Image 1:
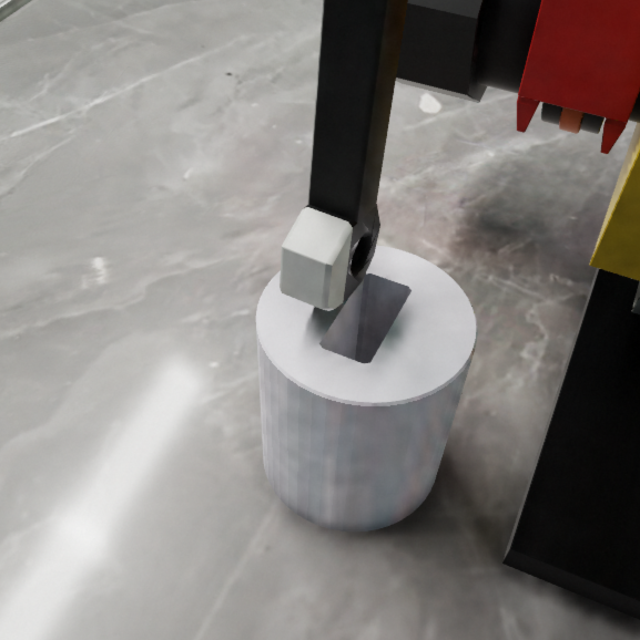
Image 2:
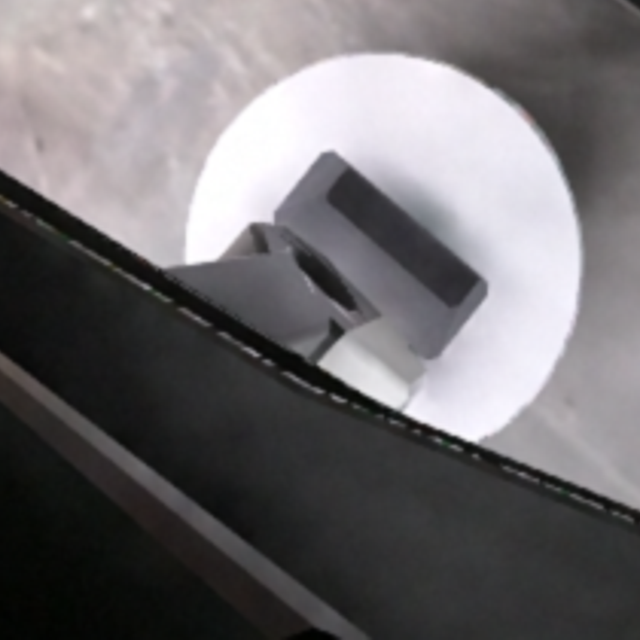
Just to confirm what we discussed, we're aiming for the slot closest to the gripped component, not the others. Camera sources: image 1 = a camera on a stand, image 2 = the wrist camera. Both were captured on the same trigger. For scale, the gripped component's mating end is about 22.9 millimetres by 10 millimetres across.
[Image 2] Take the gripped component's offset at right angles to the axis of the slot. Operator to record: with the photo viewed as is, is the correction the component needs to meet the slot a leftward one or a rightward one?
Rightward

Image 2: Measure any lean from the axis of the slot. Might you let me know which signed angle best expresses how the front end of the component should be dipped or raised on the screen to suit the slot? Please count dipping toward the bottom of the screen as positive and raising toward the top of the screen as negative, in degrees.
-4°

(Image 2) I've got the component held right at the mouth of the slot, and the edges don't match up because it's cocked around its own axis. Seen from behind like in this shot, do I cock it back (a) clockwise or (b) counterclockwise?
b

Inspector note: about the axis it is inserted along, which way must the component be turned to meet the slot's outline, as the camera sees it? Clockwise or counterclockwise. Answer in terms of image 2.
counterclockwise

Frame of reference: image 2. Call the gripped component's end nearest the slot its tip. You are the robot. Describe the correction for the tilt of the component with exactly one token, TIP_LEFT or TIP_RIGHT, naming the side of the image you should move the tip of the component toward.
TIP_LEFT

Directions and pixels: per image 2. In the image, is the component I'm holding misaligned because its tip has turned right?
Yes

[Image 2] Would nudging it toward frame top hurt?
No

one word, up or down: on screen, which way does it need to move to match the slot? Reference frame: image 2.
up
